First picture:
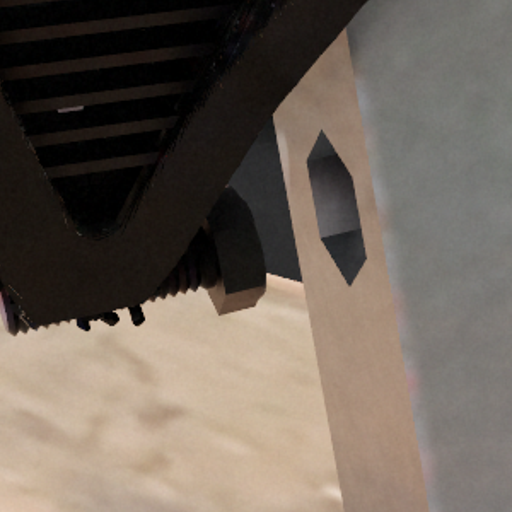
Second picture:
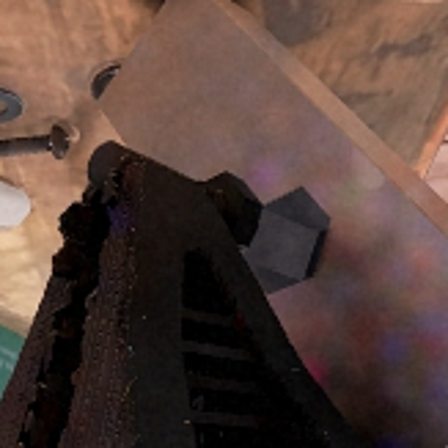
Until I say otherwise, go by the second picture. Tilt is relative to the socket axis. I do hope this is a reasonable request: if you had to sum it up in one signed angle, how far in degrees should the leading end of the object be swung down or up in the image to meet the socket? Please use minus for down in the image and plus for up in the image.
+2°

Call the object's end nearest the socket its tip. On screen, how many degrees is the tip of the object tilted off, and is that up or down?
2°, down

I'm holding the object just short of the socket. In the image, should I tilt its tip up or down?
Up

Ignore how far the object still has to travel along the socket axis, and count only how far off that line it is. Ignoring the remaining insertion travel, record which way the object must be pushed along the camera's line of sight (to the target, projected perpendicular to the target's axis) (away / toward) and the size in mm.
Toward, 2 mm
